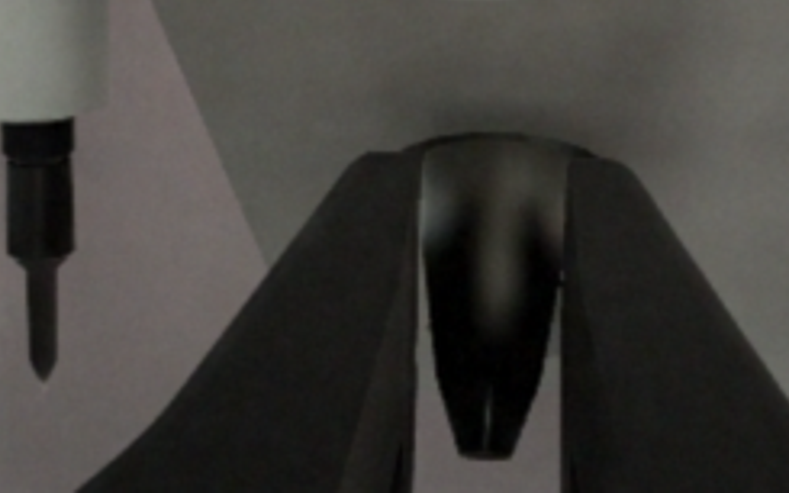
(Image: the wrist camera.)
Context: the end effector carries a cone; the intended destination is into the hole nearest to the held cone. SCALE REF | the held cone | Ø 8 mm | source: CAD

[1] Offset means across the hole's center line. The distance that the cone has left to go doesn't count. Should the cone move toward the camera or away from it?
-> away

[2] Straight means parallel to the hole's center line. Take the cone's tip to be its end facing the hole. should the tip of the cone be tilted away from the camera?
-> yes

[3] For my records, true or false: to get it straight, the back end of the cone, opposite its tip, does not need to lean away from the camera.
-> True

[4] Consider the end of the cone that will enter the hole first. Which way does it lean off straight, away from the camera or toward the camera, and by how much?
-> Toward the camera, 5°
